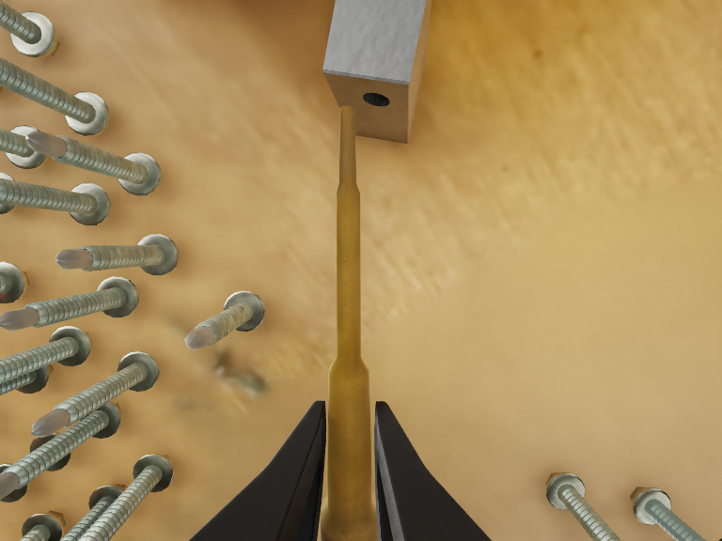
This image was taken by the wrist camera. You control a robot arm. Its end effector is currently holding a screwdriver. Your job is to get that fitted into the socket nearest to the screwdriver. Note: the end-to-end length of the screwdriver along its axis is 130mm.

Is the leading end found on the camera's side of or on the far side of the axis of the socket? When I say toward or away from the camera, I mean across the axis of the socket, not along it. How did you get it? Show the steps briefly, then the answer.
Leading end at (347, 108), socket at (376, 99)
Gap along the axis ≈ 5.5 mm
Pushed straight in, it lands at (352, 84)
Its miss has a component of 9.5 px towards the camera
Scale that way ≈ 1.79 px/mm
Offset = 9.5 / 1.79 = 5.3 mm
So: Camera's side
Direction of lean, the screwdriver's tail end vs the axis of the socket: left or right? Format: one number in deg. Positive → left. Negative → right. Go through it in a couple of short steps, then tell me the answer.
Leading end at (347, 108)
50 mm back along its center line: (348, 314)
If it were straight, that would be at (307, 316)
The difference has a component of 40.6 px right
At about 4.0 px/mm, that's 40.6 / 4.0 = 10.2 mm
Its tail end leans asin(10.2 / 50) = 12° that way, so its leading end points left
So: -12
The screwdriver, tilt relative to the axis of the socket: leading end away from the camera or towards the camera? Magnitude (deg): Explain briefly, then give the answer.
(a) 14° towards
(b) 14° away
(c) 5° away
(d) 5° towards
If it were straight, the screwdriver would be seen about 70° from end-on
It's seen about 75° from end-on
Its tail end leans 75 - 70 = 5° away from the camera, so its leading end points towards the camera
So: d
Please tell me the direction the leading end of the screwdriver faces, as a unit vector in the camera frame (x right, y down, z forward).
[0.00, -0.98, -0.18]
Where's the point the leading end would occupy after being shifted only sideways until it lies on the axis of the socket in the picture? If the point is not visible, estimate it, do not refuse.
(371, 122)
